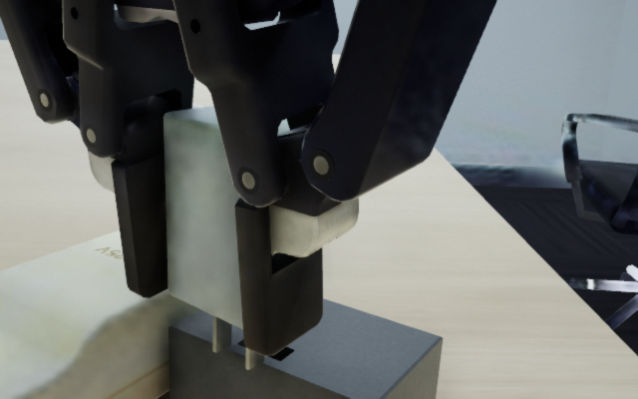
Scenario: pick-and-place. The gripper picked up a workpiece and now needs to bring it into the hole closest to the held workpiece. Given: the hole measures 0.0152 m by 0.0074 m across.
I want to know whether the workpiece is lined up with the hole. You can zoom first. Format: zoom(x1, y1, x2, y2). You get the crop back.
zoom(140, 219, 320, 399)
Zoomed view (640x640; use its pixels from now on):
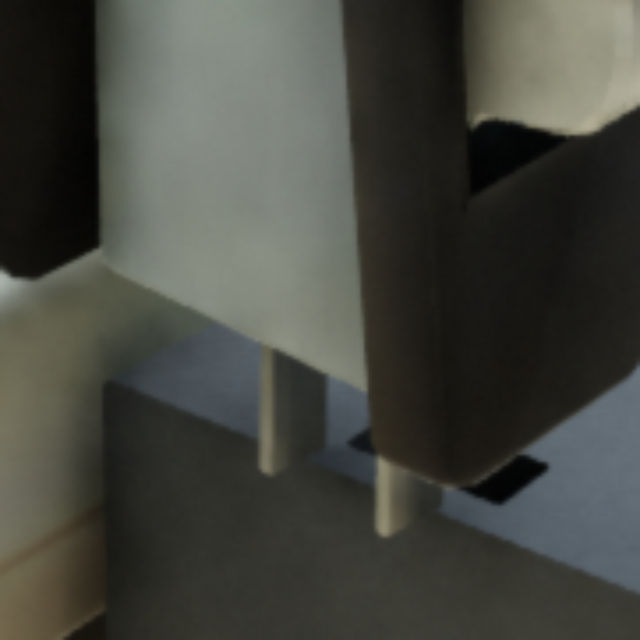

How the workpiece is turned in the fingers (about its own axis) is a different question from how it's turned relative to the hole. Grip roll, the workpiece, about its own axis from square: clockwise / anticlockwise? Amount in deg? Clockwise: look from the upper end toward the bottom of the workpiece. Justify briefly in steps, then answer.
Across its bottom, its midline runs from x=320, y=505 to x=380, y=475
Square in the fingers, that would run from x=321, y=506 to x=379, y=474
So it's rolled about 2° clockwise
Final answer: Clockwise, 2 deg

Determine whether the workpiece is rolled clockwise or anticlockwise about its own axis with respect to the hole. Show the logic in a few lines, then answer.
Across its bottom, its midline runs from x=320, y=505 to x=380, y=475
Matched to the hole, that would run from x=324, y=507 to x=376, y=473
So it's rolled about 8° clockwise
Final answer: Clockwise

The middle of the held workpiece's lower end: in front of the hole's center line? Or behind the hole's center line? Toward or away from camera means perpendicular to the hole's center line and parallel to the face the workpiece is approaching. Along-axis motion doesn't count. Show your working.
Bottom at x=350, y=490, hole at x=448, y=455
Gap along the axis ≈ 1.0 mm
Pushed straight in, it lands at x=350, y=501
Its miss has a component of 47.4 px toward the viewer
Scale that way ≈ 6.79 px/mm
Offset = 47.4 / 6.79 = 7.0 mm
Final answer: In front

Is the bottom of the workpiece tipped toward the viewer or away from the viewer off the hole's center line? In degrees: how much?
0 deg

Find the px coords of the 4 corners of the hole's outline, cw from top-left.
x=342, y=443, x=399, y=407, x=554, y=466, x=499, y=506

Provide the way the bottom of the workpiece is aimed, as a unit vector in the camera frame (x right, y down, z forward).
[-0.04, 0.96, 0.29]

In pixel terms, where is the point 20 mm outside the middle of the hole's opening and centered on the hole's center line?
x=456, y=220

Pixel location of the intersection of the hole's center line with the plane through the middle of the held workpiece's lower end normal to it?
x=448, y=443

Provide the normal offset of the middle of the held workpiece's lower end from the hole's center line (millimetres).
10.1 mm
